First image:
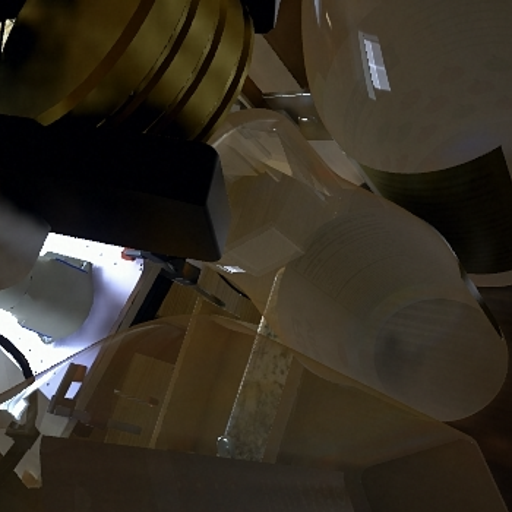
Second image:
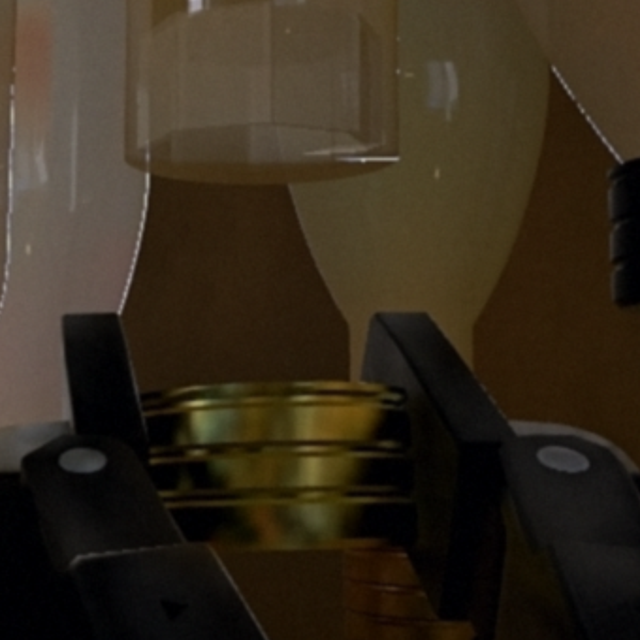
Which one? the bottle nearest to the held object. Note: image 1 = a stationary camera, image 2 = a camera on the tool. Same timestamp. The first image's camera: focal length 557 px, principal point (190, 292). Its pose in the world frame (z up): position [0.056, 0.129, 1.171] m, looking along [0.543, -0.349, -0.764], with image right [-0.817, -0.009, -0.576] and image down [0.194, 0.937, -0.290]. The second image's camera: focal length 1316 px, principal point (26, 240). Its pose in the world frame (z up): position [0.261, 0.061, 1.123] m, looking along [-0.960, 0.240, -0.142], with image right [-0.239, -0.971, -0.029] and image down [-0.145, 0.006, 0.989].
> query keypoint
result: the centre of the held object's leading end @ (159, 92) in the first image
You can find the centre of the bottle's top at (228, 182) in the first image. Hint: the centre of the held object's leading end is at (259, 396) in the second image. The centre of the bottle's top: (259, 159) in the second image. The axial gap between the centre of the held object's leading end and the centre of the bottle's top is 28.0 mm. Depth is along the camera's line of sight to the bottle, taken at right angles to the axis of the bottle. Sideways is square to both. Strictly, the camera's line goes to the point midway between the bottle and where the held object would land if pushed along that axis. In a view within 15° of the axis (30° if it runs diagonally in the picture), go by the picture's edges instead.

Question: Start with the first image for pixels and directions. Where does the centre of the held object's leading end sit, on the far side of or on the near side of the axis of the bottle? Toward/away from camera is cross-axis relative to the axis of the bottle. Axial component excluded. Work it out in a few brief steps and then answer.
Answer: The first image: leading end at (159, 92), bottle at (228, 182)
The second image: leading end at (259, 396), bottle at (259, 159)
Let g be the gap along the axis, d the offset away from the first image's camera, and s the offset downward in the first image
s ≈ -3.7 mm
In the first image it looks 16.7 mm out along the axis: 0.68 g + 0.73 d + 0.02 s = 16.7
In the second image it looks 28.4 mm out along the axis: 0.98 g - 0.14 d - 0.15 s = 28.4
Solving: g = 28.0 mm, d = -3.1 mm
=> near side
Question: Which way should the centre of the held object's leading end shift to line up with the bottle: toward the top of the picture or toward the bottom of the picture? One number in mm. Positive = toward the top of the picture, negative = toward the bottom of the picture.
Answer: -3.7
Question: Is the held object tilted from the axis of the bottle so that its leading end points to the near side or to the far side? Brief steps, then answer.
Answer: If it were straight, the held object would be seen about 54° from end-on
It's seen about 59° from end-on
Its tail end leans 59 - 54 = 5° to the far side, so its leading end points to the near side
=> near side
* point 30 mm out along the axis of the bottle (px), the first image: (126, 96)
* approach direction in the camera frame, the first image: [0.58, 0.29, 0.76]
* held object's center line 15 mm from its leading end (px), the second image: (267, 524)
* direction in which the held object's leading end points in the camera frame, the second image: [-0.02, -0.98, 0.22]
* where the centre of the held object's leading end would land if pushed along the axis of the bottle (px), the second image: (260, 167)
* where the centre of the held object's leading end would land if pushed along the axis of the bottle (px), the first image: (250, 175)
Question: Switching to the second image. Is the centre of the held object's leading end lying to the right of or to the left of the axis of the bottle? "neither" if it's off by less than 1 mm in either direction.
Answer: neither
